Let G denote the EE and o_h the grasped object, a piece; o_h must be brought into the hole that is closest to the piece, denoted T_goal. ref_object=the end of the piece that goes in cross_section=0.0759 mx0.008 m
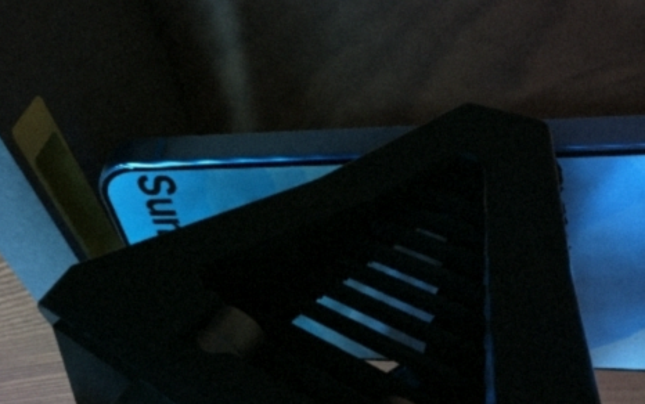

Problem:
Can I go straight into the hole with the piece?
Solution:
No. Swing the piece's tail end 4° toward the bottom of the picture and 9° to the near side, pivoting on its leading end. Then push it straight in.
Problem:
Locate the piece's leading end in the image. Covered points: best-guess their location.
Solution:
(139, 262)
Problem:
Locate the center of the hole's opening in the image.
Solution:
(111, 260)
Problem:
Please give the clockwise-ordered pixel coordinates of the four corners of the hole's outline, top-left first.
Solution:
(54, 129), (166, 329), (154, 360), (33, 161)
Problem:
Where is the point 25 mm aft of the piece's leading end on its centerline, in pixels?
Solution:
(240, 262)
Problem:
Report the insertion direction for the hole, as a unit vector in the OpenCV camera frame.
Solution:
[-0.92, 0.00, 0.40]
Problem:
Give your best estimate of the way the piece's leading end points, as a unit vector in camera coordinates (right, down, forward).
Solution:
[-0.97, 0.03, 0.24]
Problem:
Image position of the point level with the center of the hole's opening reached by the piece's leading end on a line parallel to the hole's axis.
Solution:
(111, 260)
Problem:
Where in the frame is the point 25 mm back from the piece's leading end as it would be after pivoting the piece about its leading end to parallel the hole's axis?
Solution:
(235, 269)
